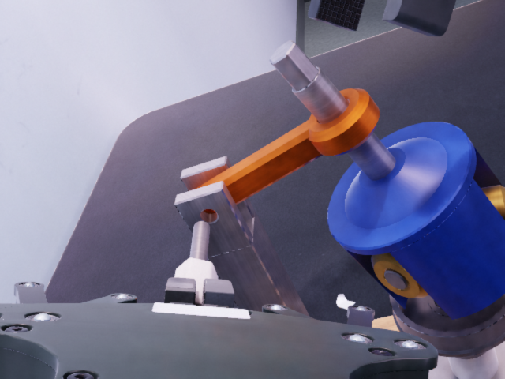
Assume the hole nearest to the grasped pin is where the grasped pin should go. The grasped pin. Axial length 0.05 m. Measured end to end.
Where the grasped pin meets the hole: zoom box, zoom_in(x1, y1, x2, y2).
zoom_in(130, 140, 260, 270)
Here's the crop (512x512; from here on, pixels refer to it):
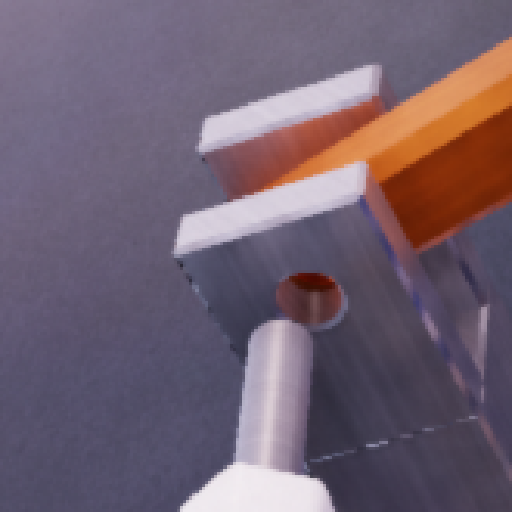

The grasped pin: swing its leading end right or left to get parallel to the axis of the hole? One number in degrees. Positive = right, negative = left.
+2

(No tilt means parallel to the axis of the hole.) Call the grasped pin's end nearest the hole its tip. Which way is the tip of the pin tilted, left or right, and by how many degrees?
Left, 2 degrees

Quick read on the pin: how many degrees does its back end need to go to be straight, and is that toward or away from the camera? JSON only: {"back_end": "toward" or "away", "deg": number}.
{"back_end": "away", "deg": 8}

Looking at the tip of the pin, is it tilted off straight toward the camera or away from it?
Away
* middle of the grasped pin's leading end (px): (282, 340)
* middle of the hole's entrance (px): (309, 300)
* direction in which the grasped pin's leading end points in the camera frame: [-0.01, -0.50, 0.87]
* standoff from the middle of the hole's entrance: 6 mm
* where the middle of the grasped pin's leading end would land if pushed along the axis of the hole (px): (290, 297)
